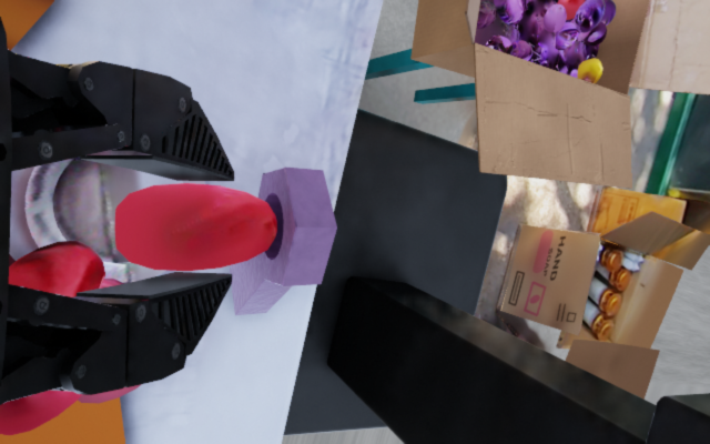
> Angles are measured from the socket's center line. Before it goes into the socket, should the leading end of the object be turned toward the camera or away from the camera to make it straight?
away
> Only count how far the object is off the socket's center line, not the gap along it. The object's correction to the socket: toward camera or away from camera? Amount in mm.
Away from camera, 18 mm.
